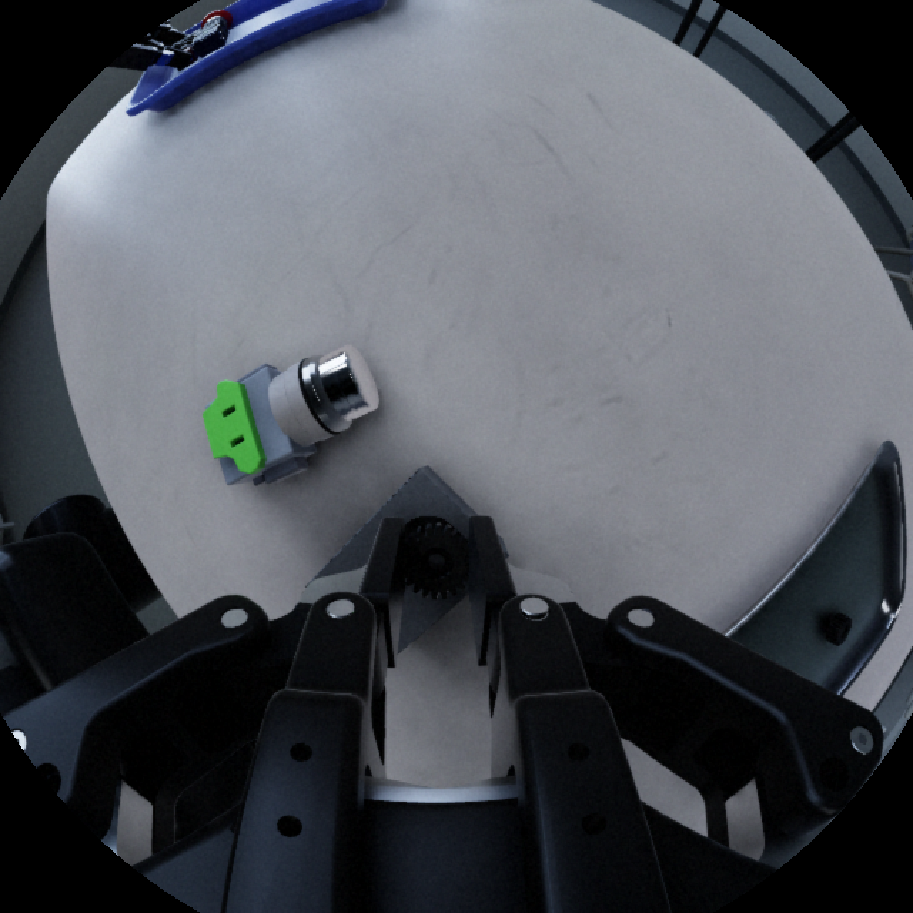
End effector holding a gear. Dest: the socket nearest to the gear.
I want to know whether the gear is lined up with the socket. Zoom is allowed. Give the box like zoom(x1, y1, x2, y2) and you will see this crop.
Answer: zoom(340, 430, 520, 610)
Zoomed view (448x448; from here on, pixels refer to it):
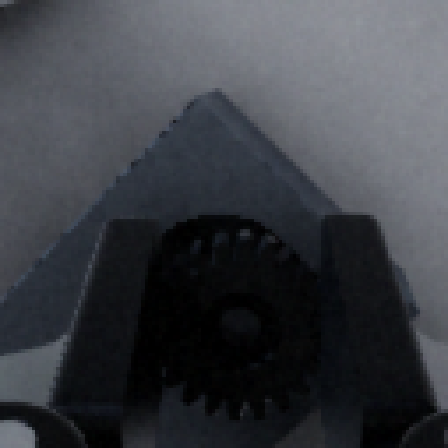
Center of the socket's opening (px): (221, 299)
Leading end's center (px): (240, 314)
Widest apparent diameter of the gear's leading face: 171 px
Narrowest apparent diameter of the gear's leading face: 165 px
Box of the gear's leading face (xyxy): [154, 230, 325, 395]
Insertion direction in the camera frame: [0.03, -0.02, 1.00]
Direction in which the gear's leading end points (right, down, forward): [-0.05, 0.11, 0.99]
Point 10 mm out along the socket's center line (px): (212, 321)
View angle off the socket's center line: 17°
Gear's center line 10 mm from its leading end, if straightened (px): (232, 338)
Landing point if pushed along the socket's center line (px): (243, 302)
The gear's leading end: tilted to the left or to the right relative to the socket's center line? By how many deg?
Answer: Left, 2°
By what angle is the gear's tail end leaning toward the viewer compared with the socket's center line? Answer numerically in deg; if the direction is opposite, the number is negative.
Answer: 8
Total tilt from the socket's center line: 9°
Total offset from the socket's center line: 3.0 mm
